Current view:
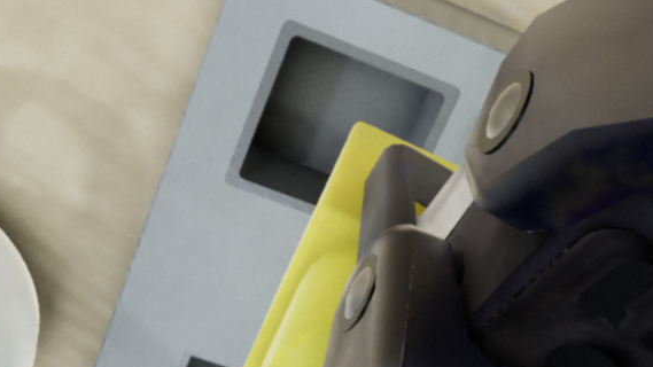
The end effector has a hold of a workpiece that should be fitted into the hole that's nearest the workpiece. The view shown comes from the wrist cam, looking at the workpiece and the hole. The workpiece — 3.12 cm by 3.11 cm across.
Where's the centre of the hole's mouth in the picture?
(340, 136)

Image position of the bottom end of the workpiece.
(405, 242)

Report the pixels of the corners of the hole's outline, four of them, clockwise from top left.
(292, 33), (447, 95), (383, 230), (237, 176)

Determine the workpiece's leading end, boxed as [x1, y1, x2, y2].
[281, 118, 535, 357]

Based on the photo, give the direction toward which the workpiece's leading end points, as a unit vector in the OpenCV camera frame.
[0.06, -0.28, 0.96]

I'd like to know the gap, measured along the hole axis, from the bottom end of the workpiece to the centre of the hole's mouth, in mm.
36.1

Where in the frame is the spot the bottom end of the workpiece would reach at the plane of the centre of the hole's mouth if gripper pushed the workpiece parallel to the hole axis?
(396, 158)

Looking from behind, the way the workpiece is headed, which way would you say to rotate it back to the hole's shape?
Counterclockwise.

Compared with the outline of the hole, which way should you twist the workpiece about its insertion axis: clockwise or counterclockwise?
Twist it counterclockwise.

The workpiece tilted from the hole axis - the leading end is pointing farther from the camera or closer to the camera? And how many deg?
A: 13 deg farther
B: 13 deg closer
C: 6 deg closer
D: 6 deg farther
D

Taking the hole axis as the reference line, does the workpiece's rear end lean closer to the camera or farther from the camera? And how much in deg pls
6 deg closer

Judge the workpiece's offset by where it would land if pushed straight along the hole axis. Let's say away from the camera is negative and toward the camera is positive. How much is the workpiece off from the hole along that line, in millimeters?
-4.8 mm

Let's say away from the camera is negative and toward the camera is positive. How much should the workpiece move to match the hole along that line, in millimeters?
+4.8 mm

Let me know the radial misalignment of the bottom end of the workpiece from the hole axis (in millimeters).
12.3
